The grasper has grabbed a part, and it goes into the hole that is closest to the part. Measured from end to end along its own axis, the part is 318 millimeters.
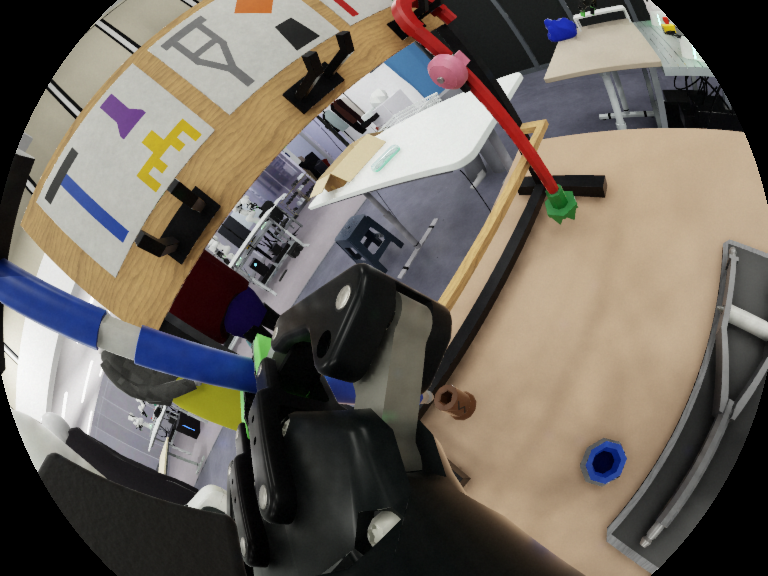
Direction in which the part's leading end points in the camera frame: [0.65, 0.34, 0.68]
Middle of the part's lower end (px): [430, 397]
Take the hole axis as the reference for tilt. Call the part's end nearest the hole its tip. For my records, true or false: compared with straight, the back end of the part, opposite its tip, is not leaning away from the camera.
True
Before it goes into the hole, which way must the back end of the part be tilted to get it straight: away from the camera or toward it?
The back end must be tilted 8° away from the camera.
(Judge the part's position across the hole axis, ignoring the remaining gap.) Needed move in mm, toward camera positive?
-9.7 mm
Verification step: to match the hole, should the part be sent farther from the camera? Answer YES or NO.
YES
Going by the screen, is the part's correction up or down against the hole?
The correction is up on the screen.
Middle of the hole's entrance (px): [445, 397]
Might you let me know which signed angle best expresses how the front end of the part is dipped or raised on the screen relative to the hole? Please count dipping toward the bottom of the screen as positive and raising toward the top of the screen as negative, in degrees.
-12°
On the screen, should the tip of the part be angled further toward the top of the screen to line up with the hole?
No
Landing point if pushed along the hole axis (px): [449, 406]
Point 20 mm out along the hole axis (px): [434, 392]
